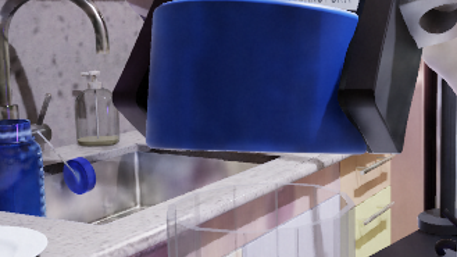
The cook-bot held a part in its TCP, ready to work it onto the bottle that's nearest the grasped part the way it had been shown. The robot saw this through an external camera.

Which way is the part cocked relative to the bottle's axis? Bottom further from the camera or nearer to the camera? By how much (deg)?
11 degrees nearer

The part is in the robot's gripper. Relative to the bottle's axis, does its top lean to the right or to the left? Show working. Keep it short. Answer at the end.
Bottom at (260,151)
20 mm back along its center line: (264,49)
If it were straight, that would be at (257,48)
The difference has a component of 6.9 px to the right
At about 5.28 px/mm, that's 6.9 / 5.28 = 1.3 mm
Its top leans asin(1.3 / 20) = 4° that way, so its bottom points to the left
Answer: Right

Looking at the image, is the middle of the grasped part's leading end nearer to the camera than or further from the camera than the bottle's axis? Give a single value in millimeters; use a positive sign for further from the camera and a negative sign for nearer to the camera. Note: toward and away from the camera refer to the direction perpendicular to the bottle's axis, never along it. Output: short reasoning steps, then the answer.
Bottom at (260,151), bottle at (262,204)
Gap along the axis ≈ 10.7 mm
Pushed straight on, it lands at (261,204)
Its miss has a component of 0.2 px nearer to the camera
Scale that way ≈ 1.36 px/mm
Offset = 0.2 / 1.36 = 0.1 mm
Answer: -0.1
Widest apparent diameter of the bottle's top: 188 px
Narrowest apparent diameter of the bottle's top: 49 px
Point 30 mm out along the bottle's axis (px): (258,52)
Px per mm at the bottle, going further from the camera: 1.4
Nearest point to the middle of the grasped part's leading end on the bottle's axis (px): (261,151)
